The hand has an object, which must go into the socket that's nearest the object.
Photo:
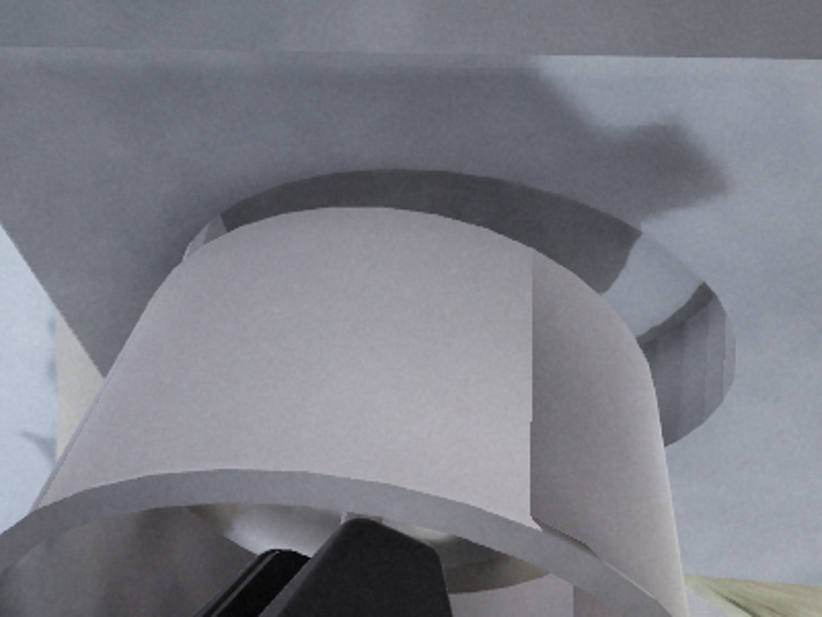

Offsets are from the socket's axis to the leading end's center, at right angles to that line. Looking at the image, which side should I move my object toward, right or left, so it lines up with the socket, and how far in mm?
Right, 5 mm
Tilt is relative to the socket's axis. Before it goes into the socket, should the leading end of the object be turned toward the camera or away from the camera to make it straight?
toward
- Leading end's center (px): [393, 405]
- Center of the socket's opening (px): [451, 349]
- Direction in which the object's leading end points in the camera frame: [0.13, -0.74, 0.66]
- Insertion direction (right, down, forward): [0.15, -0.86, 0.49]
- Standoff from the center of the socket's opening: 8 mm
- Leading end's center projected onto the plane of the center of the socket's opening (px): [404, 343]
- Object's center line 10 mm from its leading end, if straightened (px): [378, 488]
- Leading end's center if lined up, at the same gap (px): [441, 410]
